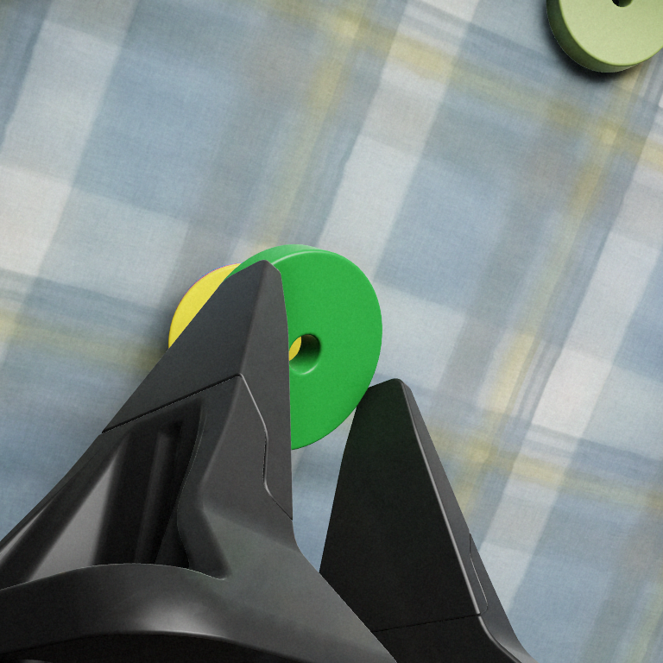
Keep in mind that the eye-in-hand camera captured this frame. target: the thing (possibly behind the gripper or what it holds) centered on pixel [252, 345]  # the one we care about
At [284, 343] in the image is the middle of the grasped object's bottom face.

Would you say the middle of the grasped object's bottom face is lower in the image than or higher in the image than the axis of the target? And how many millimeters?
Higher, 4.6 mm
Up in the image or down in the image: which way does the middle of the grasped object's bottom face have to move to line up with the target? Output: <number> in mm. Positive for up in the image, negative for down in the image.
-4.6
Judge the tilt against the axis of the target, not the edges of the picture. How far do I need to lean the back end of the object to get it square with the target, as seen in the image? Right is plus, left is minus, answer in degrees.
-26°
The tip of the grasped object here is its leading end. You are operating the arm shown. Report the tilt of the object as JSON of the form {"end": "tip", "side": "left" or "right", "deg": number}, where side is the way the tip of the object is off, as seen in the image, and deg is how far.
{"end": "tip", "side": "left", "deg": 26}
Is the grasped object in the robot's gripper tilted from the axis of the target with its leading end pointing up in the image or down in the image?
Up
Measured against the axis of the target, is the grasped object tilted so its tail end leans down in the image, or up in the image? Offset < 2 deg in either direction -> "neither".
Down
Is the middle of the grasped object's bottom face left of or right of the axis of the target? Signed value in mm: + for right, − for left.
4.3
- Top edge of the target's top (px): [250, 262]
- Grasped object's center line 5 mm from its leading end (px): [297, 350]
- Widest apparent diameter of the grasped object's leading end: 202 px
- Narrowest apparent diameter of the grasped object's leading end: 159 px
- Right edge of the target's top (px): [332, 343]
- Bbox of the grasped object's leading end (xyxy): [192, 244, 361, 437]
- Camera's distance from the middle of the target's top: 16.9 cm
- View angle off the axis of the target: 9 deg
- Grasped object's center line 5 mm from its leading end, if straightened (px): [287, 347]
